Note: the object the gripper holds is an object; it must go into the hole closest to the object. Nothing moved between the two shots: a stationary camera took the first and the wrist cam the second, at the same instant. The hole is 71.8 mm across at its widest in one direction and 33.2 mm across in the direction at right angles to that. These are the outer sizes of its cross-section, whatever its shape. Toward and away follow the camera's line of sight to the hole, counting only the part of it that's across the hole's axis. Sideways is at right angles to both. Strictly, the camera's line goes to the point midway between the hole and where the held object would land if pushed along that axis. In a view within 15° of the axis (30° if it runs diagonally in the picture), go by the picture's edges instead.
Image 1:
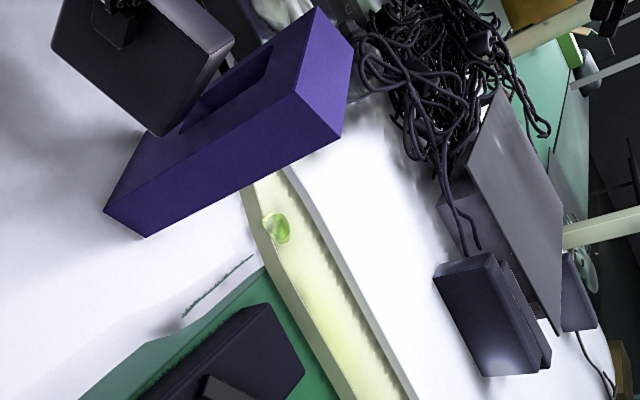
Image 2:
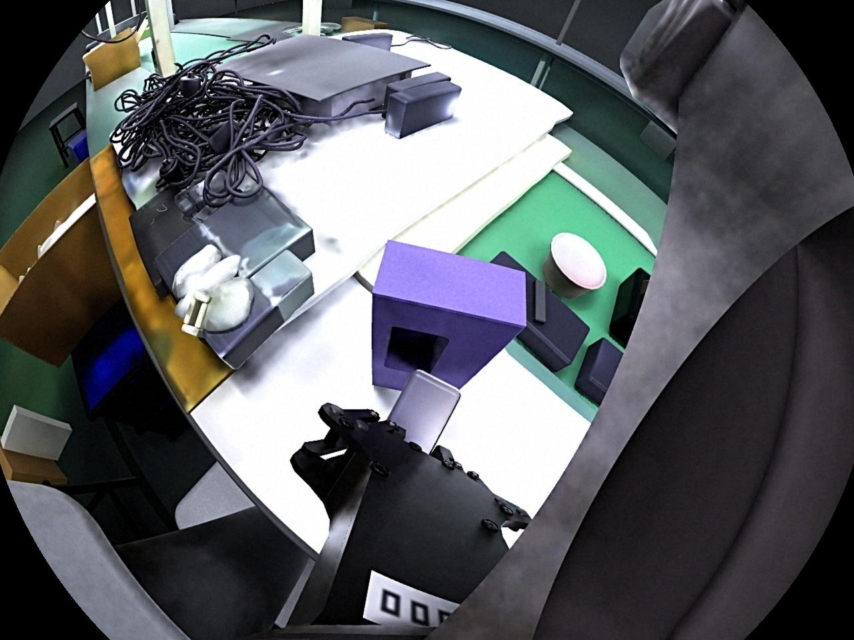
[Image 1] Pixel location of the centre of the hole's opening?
(224, 91)

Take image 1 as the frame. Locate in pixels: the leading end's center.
(197, 92)

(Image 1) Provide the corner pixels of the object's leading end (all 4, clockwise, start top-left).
(212, 57), (238, 39), (186, 119), (160, 140)

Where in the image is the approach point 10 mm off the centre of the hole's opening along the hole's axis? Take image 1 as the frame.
(210, 78)

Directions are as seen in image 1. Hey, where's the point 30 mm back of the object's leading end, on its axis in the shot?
(151, 52)

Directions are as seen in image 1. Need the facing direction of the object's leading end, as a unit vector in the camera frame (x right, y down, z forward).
[0.75, 0.64, 0.17]

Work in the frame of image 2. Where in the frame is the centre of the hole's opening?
(411, 355)

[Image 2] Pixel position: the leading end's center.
(434, 380)

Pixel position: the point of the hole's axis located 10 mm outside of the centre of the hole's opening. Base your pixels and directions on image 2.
(409, 370)

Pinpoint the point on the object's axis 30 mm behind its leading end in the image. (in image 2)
(411, 423)

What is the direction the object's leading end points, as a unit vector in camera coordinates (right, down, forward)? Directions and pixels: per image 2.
[0.46, -0.86, 0.22]

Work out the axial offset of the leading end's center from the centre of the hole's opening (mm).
13.5 mm

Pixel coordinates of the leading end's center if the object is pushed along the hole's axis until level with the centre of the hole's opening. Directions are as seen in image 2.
(437, 360)

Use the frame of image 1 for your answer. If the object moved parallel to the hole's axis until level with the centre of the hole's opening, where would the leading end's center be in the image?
(217, 109)

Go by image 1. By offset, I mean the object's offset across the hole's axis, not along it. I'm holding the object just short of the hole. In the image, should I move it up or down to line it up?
up

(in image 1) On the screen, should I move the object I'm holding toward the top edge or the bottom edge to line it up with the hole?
top

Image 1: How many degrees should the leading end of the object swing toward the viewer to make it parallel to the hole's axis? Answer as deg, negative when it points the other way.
-23

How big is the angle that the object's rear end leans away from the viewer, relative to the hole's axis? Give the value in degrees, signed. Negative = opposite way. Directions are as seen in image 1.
23

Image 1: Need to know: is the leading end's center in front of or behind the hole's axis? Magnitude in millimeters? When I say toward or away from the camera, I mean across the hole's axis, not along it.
In front, 13.0 mm

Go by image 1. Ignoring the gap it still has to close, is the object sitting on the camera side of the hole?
Yes

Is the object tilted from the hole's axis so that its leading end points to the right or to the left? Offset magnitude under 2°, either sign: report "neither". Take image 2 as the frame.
Right

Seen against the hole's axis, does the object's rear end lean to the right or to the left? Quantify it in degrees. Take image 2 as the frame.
Left, 18°
